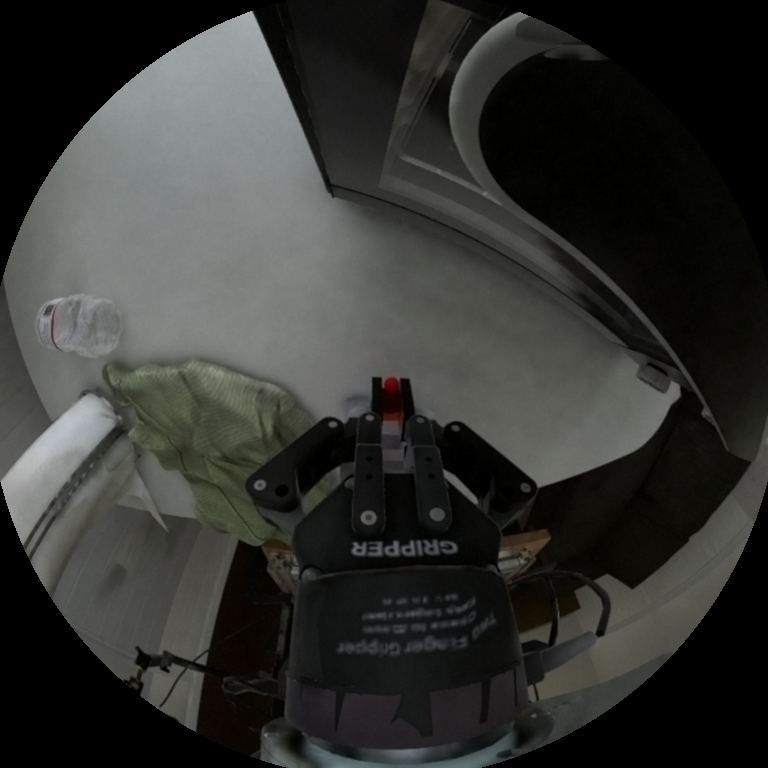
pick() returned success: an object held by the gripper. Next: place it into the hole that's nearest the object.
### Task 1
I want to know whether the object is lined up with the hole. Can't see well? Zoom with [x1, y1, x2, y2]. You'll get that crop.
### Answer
[340, 350, 450, 460]
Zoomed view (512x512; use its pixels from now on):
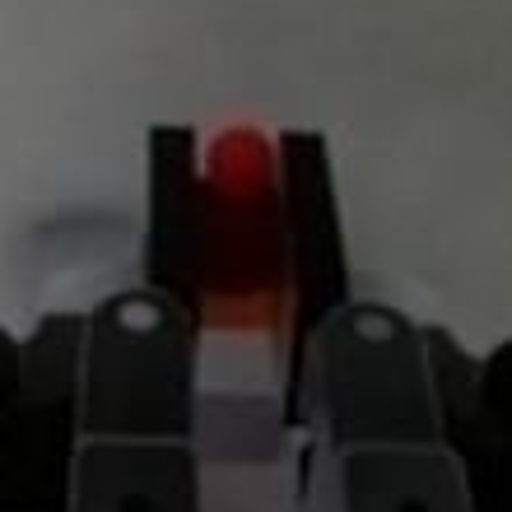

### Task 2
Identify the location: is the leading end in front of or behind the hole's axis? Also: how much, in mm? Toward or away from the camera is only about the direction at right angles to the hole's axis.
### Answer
behind, 0.2 mm

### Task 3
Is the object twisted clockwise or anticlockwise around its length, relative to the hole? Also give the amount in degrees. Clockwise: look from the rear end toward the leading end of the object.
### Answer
0°

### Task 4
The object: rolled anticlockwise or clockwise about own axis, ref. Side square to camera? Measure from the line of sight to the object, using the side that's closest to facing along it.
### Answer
anticlockwise

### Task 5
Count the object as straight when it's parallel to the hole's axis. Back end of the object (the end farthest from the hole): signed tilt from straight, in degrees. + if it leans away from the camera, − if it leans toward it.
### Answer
-7°

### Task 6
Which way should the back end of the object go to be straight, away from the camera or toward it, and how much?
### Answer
Away from the camera, 7 degrees.
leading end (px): (225, 303)
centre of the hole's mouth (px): (230, 427)
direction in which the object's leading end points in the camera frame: [-0.07, 0.82, 0.57]
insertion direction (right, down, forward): [-0.07, 0.88, 0.47]
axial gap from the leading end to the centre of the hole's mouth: 23.7 mm
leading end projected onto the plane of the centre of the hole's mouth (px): (213, 424)
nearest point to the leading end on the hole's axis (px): (244, 305)
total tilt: 7°
